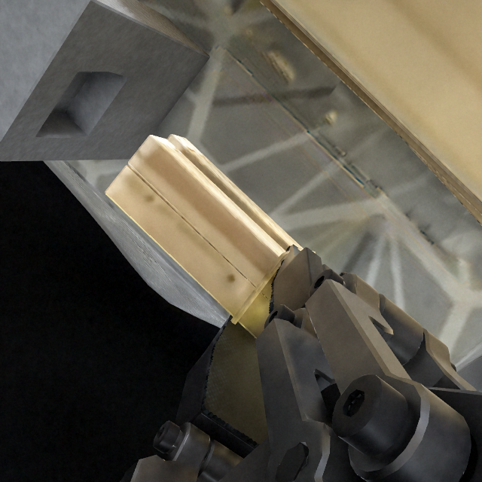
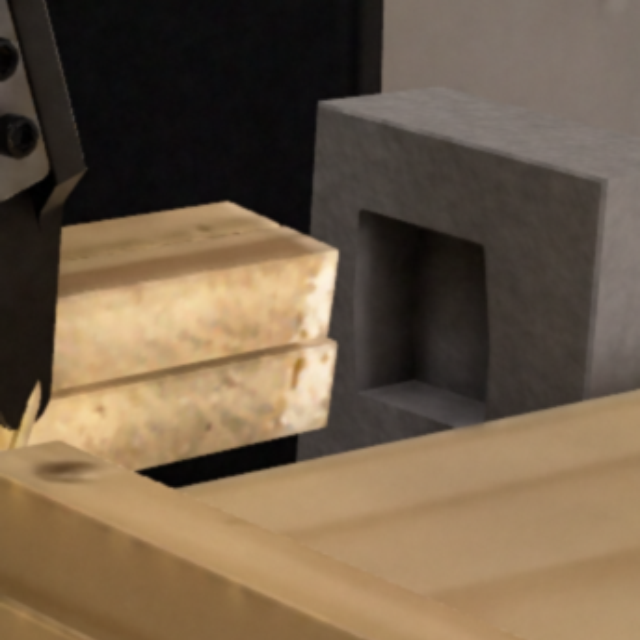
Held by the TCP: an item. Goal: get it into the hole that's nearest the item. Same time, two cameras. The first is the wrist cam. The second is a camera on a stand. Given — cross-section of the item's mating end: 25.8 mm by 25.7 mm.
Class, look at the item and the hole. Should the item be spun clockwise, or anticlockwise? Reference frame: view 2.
anticlockwise
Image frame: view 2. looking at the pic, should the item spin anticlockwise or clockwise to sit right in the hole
anticlockwise
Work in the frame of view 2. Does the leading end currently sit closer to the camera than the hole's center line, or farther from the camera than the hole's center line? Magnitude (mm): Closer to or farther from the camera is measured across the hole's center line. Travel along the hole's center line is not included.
closer, 5.1 mm
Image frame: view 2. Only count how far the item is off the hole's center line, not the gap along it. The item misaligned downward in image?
No
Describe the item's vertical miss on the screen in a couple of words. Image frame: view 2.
Too far up
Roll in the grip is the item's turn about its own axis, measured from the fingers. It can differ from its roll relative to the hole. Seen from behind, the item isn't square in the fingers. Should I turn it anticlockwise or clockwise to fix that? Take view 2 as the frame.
anticlockwise
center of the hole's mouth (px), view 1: (84, 105)
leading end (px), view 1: (145, 162)
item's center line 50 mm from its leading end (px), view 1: (257, 269)
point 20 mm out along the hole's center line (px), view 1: (124, 144)
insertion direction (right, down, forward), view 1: [-0.72, -0.69, 0.11]
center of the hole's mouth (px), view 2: (420, 321)
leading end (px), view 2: (279, 311)
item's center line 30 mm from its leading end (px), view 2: (118, 342)
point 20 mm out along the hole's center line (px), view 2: (325, 340)
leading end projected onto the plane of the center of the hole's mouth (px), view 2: (437, 281)
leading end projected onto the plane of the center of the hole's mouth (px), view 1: (76, 97)
